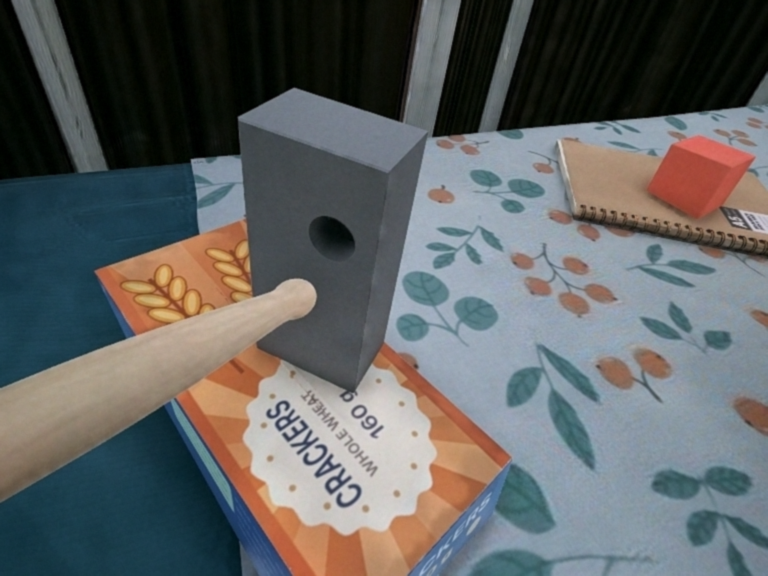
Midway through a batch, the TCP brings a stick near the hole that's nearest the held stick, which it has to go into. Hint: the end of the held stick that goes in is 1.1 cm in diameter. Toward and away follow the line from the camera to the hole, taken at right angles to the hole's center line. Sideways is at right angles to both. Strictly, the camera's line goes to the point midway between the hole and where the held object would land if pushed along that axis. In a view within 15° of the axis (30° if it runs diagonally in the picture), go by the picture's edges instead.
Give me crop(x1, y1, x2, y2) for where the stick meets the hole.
crop(170, 160, 430, 420)
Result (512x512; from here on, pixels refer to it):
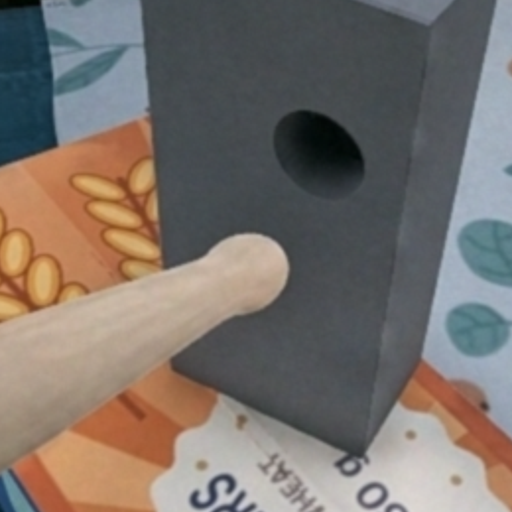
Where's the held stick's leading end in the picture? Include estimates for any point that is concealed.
(276, 257)
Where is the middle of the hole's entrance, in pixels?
(318, 156)
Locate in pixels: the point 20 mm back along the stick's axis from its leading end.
(180, 305)
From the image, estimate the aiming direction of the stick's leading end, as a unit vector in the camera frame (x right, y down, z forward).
[0.50, -0.30, 0.81]
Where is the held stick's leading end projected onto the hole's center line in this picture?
(256, 221)
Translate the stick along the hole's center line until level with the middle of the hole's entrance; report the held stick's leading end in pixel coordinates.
(334, 190)
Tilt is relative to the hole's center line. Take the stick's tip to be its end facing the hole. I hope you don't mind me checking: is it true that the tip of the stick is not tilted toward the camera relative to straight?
Yes
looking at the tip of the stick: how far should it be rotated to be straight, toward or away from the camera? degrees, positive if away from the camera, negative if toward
-9°
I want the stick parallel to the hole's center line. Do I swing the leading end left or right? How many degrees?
16 degrees left
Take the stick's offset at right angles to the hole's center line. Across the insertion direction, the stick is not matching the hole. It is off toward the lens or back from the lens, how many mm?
Back from the lens, 3.2 mm.
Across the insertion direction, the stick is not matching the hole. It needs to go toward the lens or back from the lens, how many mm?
Toward the lens, 3.2 mm.
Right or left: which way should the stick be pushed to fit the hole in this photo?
It should be pushed to the left.
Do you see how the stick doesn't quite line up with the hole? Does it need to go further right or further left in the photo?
It needs to go further left.
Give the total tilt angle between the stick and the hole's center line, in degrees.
18
